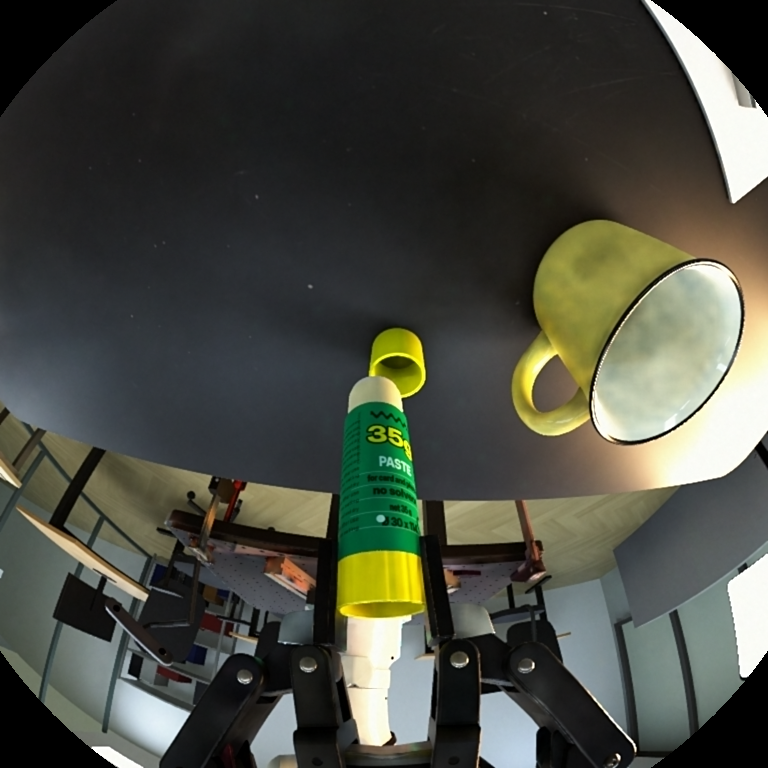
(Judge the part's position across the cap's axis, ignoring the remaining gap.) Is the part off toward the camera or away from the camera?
away from the camera

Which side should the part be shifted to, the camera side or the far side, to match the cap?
The camera side, 5.5 mm.

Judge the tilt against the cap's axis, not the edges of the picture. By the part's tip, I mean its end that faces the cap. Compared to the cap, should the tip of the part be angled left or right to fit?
Right.

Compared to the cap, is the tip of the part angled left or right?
Left.

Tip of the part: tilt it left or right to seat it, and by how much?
Right by 4°

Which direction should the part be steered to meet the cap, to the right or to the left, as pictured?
It should be steered to the right.
